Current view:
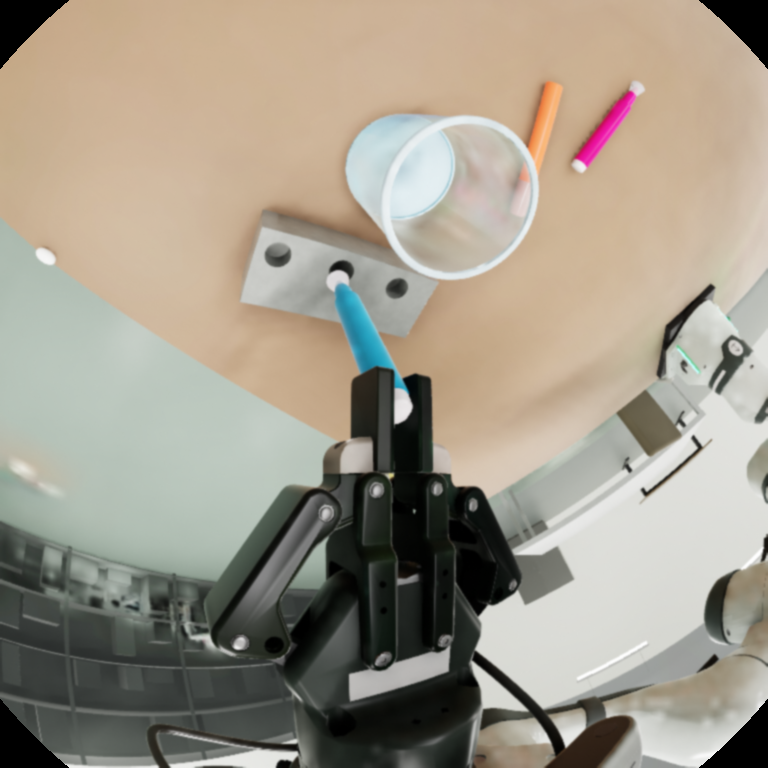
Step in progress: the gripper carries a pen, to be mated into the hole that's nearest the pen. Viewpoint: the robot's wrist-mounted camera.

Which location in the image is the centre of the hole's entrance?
[341, 271]
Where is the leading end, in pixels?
[337, 279]
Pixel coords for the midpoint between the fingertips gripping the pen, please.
[390, 377]
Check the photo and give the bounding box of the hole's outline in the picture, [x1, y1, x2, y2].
[328, 260, 354, 283]
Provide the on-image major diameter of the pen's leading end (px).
21 px
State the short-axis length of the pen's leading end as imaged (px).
19 px
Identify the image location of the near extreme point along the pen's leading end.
[333, 270]
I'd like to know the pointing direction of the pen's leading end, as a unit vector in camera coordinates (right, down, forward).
[-0.28, -0.63, 0.72]
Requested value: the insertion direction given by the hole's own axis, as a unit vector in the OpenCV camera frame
[-0.29, -0.69, 0.66]
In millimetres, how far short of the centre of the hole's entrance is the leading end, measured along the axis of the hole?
2.9 mm
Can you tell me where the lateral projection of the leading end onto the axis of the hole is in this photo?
[342, 273]
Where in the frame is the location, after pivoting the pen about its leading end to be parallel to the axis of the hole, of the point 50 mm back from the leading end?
[354, 321]
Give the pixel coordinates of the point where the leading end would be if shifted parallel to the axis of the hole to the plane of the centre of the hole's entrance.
[336, 277]
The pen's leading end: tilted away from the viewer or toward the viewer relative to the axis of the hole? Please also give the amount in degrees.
Away, 5°
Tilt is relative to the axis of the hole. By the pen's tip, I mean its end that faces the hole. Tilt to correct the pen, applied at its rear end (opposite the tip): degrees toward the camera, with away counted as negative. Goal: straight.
-5°
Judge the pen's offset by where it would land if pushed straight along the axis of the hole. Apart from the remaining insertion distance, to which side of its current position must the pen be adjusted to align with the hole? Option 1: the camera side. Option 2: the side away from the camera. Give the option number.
1
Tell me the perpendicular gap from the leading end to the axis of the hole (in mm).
5.4 mm
